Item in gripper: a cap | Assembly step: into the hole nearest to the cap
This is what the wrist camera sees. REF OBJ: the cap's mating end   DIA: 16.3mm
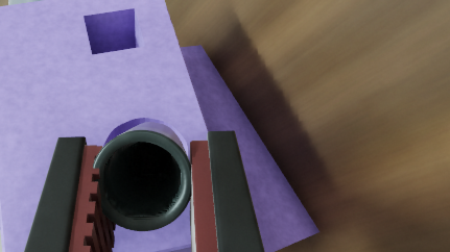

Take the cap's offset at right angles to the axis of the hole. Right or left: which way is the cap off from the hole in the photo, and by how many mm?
Right, 1.6 mm

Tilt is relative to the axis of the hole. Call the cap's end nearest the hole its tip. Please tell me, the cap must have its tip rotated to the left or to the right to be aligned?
To the left.

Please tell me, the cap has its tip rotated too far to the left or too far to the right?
Too far to the right.

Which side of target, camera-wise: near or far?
Near.

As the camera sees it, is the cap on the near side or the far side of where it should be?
the near side

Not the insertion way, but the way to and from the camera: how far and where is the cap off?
5.2 mm too close to the camera

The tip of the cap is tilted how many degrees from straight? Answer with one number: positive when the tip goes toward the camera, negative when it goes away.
-38°

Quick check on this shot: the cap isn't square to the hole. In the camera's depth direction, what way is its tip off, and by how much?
Away from the camera, 38°
